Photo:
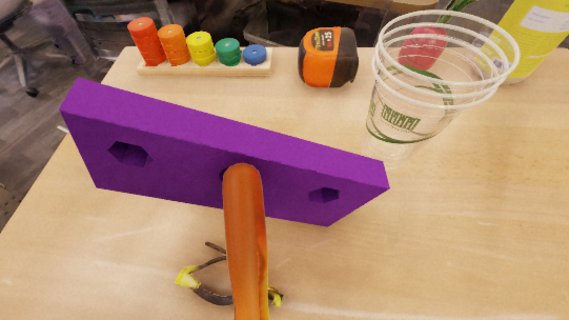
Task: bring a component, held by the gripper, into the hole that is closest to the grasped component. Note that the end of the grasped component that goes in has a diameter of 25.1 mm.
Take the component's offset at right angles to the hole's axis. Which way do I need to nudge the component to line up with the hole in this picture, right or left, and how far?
Left, 1.3 mm
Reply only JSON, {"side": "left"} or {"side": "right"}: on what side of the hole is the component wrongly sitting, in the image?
{"side": "right"}
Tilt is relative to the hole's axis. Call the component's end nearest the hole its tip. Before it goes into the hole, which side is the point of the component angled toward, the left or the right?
It's angled toward the left.
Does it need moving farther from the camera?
Yes.
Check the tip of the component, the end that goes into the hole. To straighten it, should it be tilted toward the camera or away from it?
Away from it
